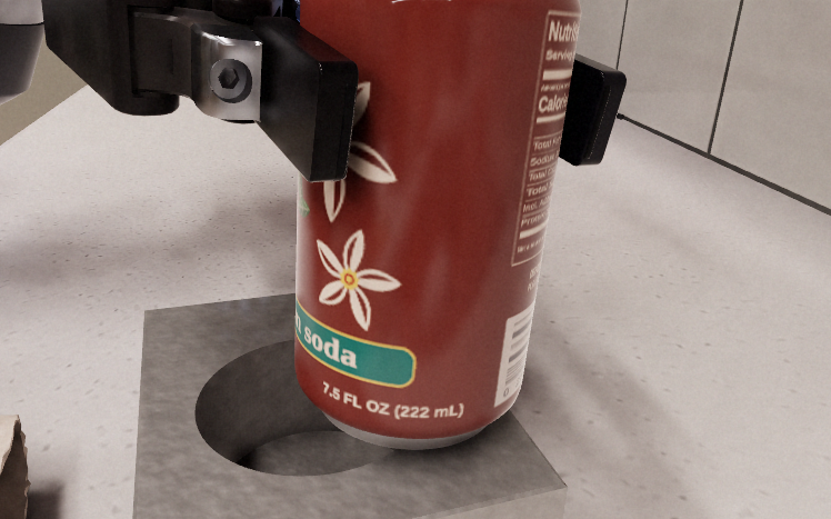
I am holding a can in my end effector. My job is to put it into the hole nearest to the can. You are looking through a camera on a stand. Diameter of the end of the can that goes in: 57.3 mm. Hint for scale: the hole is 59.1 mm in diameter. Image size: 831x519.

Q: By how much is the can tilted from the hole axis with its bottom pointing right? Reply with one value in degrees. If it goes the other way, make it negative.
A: -3

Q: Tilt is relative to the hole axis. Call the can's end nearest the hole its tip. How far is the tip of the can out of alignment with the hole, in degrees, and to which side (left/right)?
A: 3 degrees, left

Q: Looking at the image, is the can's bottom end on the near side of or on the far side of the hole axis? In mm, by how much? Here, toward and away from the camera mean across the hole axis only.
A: Near side, 2.4 mm

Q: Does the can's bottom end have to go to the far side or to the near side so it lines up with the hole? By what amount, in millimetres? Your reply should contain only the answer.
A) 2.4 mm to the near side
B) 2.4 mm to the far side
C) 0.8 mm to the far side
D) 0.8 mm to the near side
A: B

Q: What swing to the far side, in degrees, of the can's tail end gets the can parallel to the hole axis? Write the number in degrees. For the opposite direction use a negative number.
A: -2

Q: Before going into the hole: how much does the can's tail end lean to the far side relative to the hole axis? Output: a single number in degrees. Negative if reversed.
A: 2

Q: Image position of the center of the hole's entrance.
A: (314, 396)

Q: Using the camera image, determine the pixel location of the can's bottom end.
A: (406, 394)

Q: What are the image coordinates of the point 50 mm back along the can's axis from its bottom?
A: (422, 210)

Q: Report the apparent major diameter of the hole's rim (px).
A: 233 px

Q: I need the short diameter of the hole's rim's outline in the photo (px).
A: 137 px

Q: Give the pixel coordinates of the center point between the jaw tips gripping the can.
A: (498, 133)

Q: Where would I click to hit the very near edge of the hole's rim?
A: (305, 476)

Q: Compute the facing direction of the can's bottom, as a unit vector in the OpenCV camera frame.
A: [-0.08, 0.93, 0.37]

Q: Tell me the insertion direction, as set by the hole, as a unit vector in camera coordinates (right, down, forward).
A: [-0.04, 0.91, 0.41]

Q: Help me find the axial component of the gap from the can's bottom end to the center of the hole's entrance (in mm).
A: 1.7 mm

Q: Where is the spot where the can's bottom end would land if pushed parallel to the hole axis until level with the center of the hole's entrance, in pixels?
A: (406, 400)
